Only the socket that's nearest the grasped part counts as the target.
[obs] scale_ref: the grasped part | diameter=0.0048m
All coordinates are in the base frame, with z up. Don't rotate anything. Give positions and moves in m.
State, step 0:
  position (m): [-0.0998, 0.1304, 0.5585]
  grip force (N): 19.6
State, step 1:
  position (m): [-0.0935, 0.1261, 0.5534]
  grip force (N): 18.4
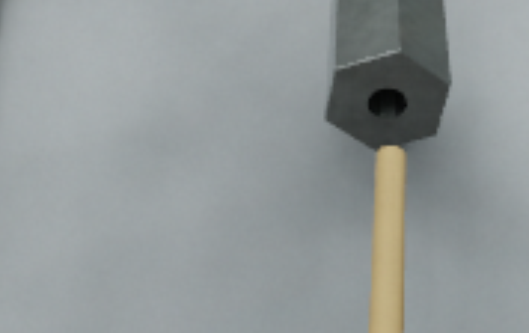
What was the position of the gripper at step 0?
[-0.0998, 0.1304, 0.5585]
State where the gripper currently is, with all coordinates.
[-0.0935, 0.1261, 0.5534]
